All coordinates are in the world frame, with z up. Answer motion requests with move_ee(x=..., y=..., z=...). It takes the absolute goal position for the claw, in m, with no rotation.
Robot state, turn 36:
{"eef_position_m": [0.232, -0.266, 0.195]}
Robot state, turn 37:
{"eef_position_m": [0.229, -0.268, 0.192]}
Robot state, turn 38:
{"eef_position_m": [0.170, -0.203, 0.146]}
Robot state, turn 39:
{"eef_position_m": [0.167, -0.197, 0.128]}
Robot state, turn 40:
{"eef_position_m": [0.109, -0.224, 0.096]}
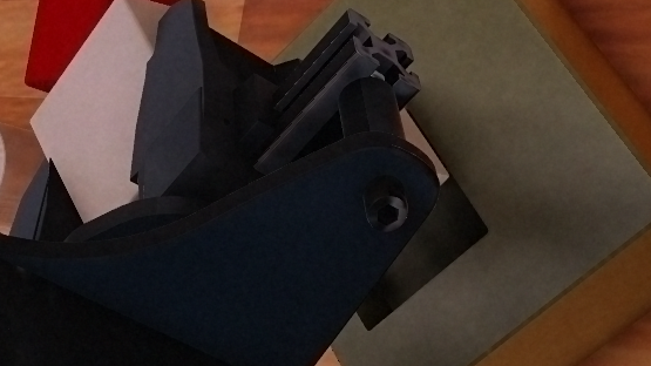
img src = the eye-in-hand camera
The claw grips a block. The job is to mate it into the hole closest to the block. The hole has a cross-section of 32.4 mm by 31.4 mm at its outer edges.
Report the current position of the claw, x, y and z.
[0.109, -0.224, 0.096]
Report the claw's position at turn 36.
[0.232, -0.266, 0.195]
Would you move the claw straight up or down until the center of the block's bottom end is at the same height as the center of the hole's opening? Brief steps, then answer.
Now at [0.109, -0.224, 0.096]
Move by [0.000, 0.000, -0.010]
x: 0.109 + 0.000 = 0.109
y: -0.224 + 0.000 = -0.224
z: 0.096 - 0.010 = 0.086
Answer: move_ee(x=0.109, y=-0.224, z=0.086)
